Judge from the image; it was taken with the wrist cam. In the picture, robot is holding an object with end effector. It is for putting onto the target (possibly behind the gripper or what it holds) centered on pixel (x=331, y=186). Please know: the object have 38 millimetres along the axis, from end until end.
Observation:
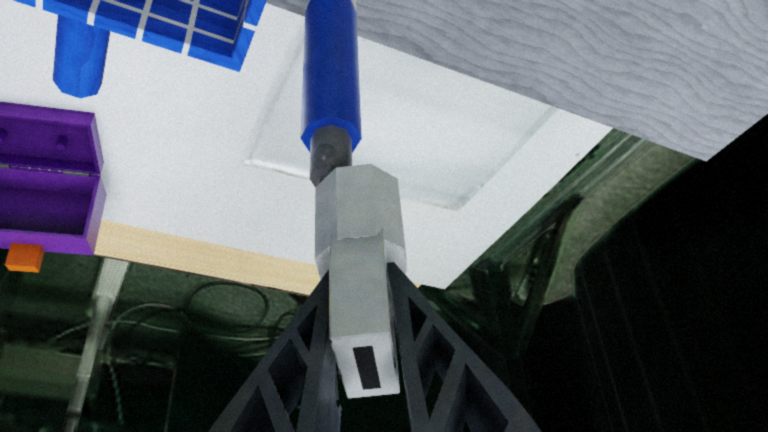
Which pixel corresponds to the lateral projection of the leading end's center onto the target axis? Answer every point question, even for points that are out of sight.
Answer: [331, 195]
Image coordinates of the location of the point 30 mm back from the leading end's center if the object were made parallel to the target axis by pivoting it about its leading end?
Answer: [363, 332]
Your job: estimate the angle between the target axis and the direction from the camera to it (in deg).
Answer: 50°
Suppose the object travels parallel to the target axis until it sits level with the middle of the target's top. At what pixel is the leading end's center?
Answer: [358, 184]
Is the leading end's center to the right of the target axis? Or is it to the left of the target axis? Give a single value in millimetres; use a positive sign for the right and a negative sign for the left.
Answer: 5
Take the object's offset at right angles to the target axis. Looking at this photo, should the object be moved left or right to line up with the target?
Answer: It should be moved left.
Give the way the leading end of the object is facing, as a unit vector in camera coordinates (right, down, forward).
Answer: [-0.06, -0.75, 0.66]
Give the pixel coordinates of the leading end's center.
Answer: [358, 193]
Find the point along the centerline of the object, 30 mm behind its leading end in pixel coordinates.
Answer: [365, 324]
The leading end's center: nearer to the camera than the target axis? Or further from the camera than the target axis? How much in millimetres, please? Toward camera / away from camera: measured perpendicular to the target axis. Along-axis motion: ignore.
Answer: 0 mm
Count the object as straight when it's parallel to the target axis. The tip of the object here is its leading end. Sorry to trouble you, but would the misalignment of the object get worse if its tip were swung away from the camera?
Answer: Yes
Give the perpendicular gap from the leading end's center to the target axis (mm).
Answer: 5 mm
